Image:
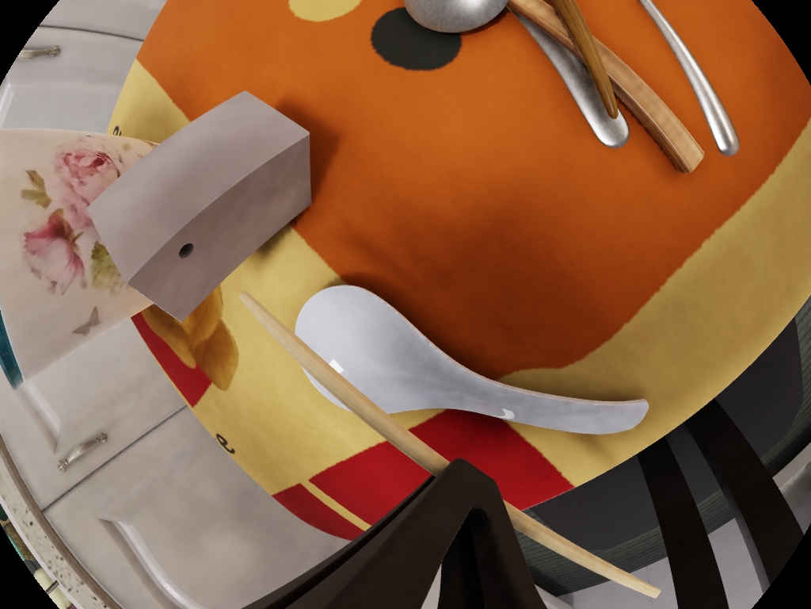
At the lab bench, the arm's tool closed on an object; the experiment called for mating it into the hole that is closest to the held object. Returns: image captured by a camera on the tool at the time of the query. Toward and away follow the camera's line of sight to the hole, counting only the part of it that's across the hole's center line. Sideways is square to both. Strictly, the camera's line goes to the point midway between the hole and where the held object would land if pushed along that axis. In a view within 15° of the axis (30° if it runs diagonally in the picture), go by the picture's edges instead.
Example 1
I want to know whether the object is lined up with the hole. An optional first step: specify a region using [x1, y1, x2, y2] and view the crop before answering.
[170, 140, 350, 320]
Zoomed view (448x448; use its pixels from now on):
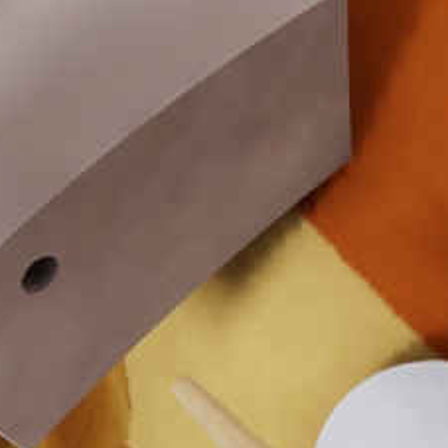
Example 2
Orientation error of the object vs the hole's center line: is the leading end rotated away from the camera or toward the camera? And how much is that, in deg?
0 degrees
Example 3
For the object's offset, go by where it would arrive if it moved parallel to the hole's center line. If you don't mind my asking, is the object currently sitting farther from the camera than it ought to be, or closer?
farther
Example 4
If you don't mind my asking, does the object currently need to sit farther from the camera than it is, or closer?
closer
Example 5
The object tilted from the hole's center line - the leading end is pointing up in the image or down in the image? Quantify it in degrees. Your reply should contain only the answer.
0 degrees
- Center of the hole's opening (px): (40, 275)
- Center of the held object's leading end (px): (178, 381)
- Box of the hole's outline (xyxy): [21, 256, 58, 293]
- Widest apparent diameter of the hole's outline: 45 px
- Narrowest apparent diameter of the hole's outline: 27 px
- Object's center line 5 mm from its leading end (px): (208, 412)
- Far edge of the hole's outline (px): (48, 284)
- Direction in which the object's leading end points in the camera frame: [-0.76, -0.65, 0.04]
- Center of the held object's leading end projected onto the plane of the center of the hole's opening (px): (70, 262)
